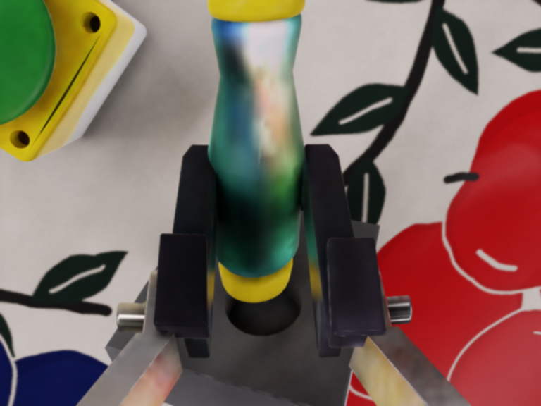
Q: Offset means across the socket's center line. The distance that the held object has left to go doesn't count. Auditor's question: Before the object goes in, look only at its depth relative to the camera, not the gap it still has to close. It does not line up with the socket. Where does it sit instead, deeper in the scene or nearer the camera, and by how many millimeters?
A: Deeper in the scene, 1.8 mm

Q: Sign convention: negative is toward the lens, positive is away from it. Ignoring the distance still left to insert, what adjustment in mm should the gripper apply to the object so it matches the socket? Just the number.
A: -1.8

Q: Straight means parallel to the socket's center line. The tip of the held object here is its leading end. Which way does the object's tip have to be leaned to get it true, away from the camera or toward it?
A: Away

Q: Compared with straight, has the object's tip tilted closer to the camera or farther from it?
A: Closer to the camera.

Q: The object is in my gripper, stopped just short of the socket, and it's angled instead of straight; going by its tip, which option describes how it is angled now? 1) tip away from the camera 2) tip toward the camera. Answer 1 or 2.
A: 2

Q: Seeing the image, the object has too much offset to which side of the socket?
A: The left

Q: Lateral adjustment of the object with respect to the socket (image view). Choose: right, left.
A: Right
